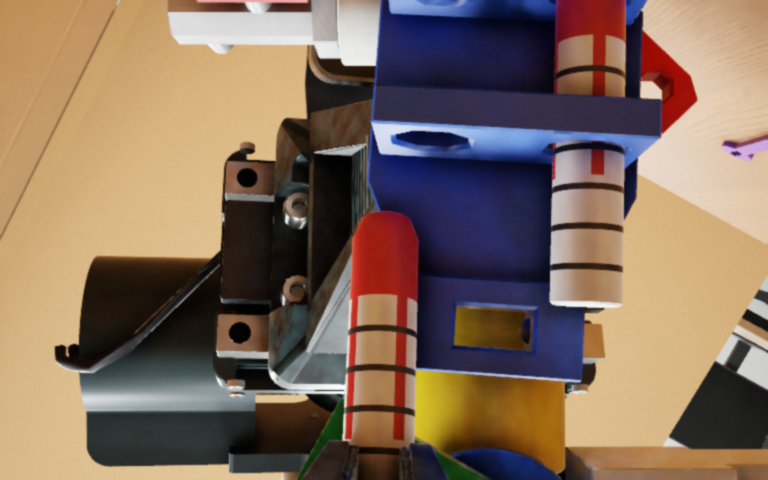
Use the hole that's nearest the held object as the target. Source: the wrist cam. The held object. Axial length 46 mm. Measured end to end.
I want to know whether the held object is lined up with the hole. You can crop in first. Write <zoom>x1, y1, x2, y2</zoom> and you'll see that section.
<zoom>140, 40, 580, 480</zoom>
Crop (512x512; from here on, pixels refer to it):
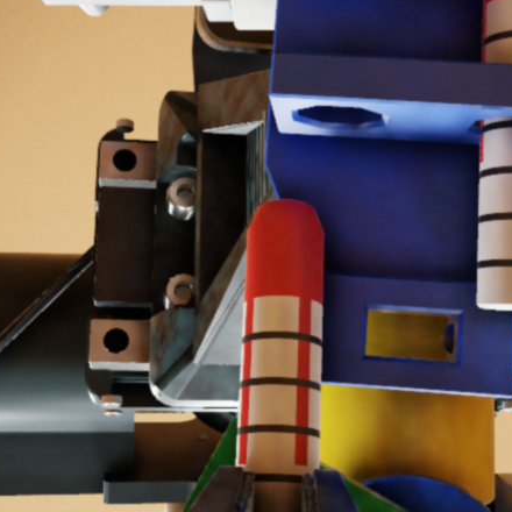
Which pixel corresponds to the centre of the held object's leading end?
(286, 208)
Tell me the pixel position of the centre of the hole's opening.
(339, 117)
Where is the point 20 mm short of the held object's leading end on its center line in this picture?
(280, 376)
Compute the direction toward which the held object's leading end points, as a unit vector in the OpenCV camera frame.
[0.03, -0.94, 0.34]
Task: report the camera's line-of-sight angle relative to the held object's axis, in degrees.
69
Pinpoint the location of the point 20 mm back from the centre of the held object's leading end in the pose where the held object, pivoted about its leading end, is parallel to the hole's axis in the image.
(276, 379)
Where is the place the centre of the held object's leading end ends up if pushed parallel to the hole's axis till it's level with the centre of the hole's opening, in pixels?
(291, 127)
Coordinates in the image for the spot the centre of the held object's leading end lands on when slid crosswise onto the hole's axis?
(335, 203)
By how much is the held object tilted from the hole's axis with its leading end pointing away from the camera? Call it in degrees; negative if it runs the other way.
13
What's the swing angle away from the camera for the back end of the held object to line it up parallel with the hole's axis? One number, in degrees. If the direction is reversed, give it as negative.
13
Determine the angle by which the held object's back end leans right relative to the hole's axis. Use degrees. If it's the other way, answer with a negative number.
2
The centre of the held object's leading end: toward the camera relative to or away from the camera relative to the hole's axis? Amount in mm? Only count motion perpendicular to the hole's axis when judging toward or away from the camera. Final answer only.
6.0 mm away
